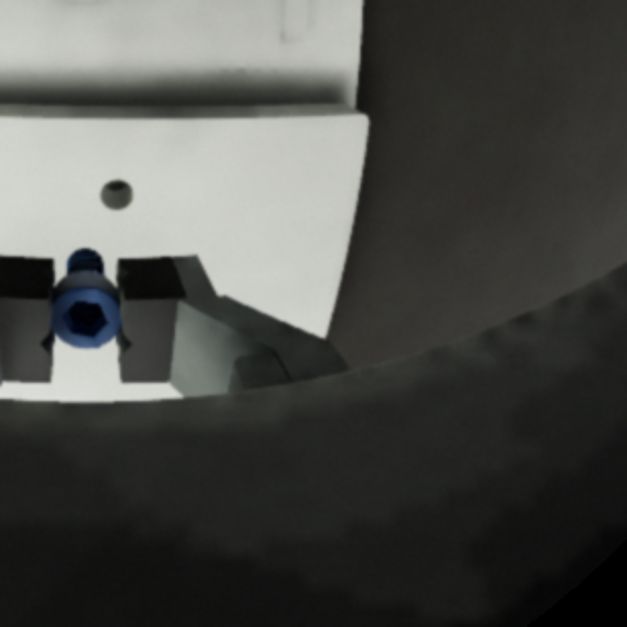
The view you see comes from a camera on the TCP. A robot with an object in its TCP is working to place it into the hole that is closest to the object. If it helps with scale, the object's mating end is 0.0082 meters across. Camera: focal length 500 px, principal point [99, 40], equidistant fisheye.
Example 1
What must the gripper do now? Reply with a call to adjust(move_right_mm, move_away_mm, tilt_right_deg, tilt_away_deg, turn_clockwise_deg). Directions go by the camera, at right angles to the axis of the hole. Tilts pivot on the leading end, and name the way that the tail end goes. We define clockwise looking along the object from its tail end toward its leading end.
adjust(8.1, -3.1, -1, 12, 0)
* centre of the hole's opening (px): [117, 195]
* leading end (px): [85, 264]
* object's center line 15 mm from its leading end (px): [84, 290]
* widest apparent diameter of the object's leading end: 37 px
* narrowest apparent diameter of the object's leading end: 33 px
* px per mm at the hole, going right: 3.6
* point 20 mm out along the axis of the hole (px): [119, 228]
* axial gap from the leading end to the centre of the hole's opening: 31.7 mm
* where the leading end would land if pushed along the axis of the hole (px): [88, 205]
